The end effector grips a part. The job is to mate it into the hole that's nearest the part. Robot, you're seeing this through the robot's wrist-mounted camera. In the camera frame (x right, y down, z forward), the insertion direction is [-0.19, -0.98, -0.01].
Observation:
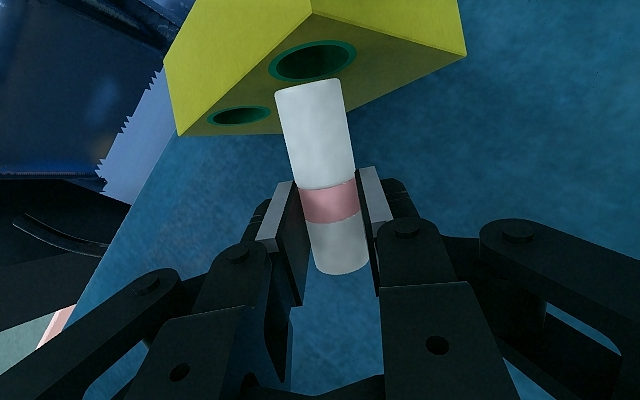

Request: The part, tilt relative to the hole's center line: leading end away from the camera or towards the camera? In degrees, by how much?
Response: towards, 17°
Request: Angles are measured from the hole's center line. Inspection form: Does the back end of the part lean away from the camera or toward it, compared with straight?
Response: The back end leans 17° away from the camera.
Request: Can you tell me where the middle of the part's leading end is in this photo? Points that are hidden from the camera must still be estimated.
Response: (306, 84)
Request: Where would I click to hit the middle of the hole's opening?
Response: (312, 63)
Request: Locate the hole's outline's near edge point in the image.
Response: (309, 46)
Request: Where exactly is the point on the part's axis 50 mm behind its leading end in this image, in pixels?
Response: (337, 235)
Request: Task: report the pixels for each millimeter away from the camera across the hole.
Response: 1.4
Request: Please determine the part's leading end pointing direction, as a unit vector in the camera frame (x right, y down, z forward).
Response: [-0.20, -0.93, -0.31]
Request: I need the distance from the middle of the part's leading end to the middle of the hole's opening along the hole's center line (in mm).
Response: 6 mm
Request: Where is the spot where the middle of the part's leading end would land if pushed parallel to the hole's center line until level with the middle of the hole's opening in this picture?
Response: (302, 65)
